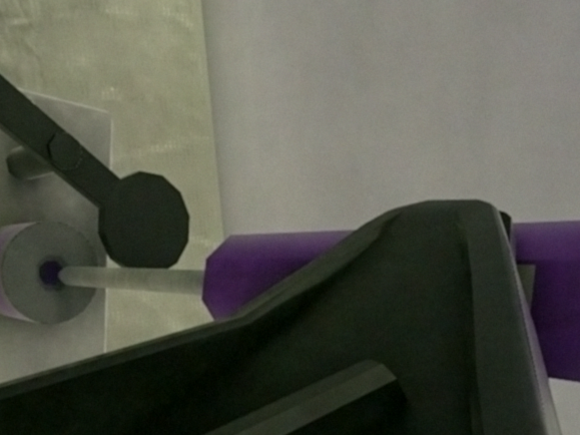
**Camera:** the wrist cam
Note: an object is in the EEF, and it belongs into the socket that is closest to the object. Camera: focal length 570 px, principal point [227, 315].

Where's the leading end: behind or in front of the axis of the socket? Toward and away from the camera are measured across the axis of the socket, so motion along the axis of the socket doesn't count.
Behind
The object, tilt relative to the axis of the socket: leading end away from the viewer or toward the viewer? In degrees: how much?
1 degree toward
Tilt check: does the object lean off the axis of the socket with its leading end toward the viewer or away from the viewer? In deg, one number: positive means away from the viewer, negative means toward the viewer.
-1
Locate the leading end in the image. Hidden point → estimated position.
[62, 275]
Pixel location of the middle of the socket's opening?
[53, 273]
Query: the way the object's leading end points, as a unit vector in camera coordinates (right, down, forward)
[-0.67, -0.08, 0.74]
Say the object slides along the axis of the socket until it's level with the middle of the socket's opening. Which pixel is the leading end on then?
[61, 275]
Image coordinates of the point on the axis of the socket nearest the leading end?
[54, 273]
